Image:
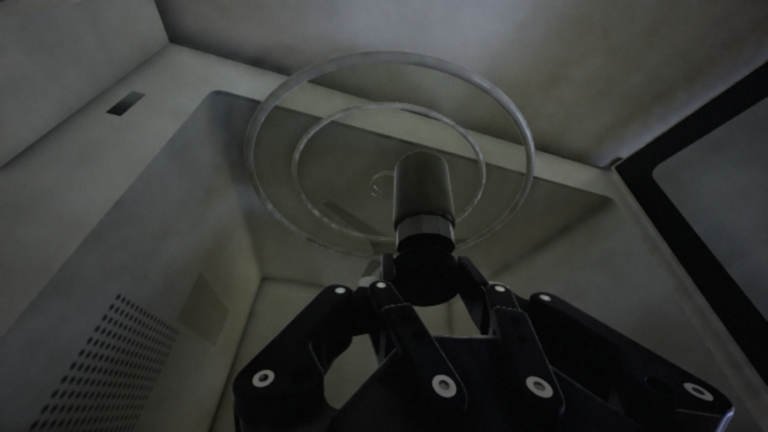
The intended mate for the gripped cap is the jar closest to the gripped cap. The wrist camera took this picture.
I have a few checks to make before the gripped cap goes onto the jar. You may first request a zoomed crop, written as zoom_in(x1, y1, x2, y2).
zoom_in(360, 220, 480, 340)
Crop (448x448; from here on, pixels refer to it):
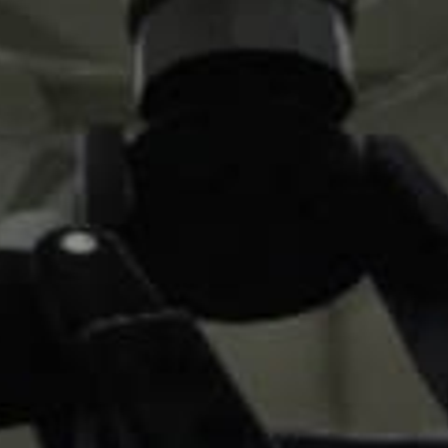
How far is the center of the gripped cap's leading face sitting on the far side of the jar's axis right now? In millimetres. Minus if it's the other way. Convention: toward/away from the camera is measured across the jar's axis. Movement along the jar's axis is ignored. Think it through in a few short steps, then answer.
Leading end at (236, 174), jar at (244, 106)
Gap along the axis ≈ 7.9 mm
Pushed straight on, it lands at (234, 134)
Its miss has a component of 27.6 px away from the camera
Scale that way ≈ 2.77 px/mm
Offset = 27.6 / 2.77 = 10.0 mm
Final answer: 10.0
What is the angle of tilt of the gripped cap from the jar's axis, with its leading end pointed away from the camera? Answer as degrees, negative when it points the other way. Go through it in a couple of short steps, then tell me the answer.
Leading end at (236, 174)
10 mm back along its center line: (242, 222)
If it were straight, that would be at (239, 228)
The difference has a component of 4.7 px toward the camera
At about 2.38 px/mm, that's 4.7 / 2.38 = 2.0 mm
Its rear end leans asin(2.0 / 10) = 12° that way, so its leading end points away from the camera
Final answer: 12
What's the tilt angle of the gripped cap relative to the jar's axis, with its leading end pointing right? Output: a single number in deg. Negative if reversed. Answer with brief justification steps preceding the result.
Leading end at (236, 174)
10 mm back along its center line: (242, 222)
If it were straight, that would be at (239, 228)
The difference has a component of 3.5 px right
At about 6.02 px/mm, that's 3.5 / 6.02 = 0.6 mm
Its rear end leans asin(0.6 / 10) = 3° that way, so its leading end points left
Final answer: -3
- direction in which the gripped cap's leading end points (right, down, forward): [0.01, -0.66, 0.75]
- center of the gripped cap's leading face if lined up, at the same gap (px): (246, 147)
